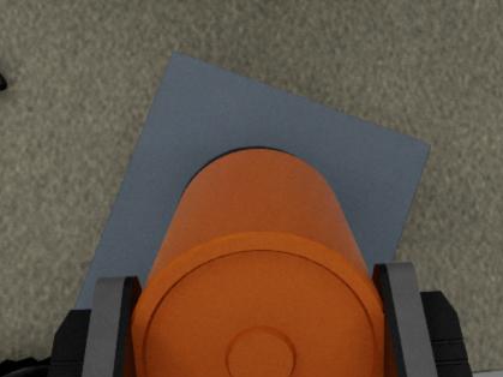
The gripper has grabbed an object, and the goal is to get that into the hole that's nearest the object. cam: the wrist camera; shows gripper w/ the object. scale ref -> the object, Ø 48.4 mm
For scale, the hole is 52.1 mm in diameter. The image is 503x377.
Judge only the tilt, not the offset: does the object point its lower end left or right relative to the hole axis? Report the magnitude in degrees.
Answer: 0.3° right

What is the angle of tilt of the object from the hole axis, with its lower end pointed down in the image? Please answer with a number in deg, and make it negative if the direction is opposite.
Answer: -23.3

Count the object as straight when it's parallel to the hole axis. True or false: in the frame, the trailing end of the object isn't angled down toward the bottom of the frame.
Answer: False

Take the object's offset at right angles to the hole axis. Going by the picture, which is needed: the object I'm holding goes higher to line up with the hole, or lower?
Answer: higher

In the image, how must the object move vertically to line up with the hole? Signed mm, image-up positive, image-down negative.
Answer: +5 mm
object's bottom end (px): [259, 231]
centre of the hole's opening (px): [257, 226]
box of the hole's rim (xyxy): [175, 146, 336, 306]
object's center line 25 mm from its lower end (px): [259, 260]
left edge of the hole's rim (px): [174, 225]
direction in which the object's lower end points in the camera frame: [-0.07, -0.31, 0.95]
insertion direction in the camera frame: [-0.08, 0.09, 0.99]
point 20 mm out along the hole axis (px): [257, 217]
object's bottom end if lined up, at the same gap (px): [257, 215]
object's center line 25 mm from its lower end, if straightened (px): [260, 220]
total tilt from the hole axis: 23.3°
